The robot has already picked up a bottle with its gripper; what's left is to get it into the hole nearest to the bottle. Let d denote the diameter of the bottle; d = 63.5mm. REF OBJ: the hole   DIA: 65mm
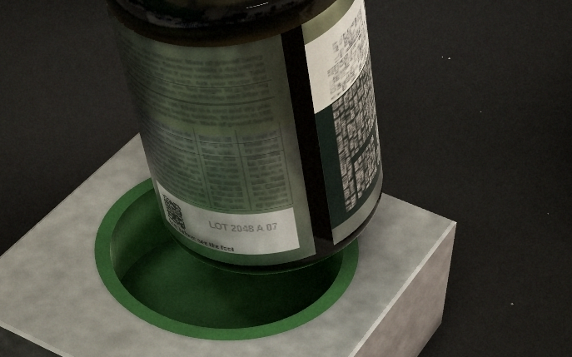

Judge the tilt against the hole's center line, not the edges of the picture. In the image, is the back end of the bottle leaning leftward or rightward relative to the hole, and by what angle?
Leftward, 9°

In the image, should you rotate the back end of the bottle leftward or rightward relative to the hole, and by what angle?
Rightward, 9°

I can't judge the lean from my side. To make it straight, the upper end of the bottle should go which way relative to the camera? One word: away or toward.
away

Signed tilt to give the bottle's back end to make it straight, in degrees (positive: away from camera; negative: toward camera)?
+4°

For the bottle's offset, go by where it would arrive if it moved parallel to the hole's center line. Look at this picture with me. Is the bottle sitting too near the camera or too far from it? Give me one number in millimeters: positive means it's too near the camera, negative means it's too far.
-14 mm
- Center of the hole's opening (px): (227, 244)
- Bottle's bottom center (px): (272, 199)
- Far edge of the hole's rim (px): (230, 170)
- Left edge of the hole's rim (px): (110, 241)
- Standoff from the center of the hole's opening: 5 mm
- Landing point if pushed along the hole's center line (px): (272, 213)
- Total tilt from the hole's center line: 10°
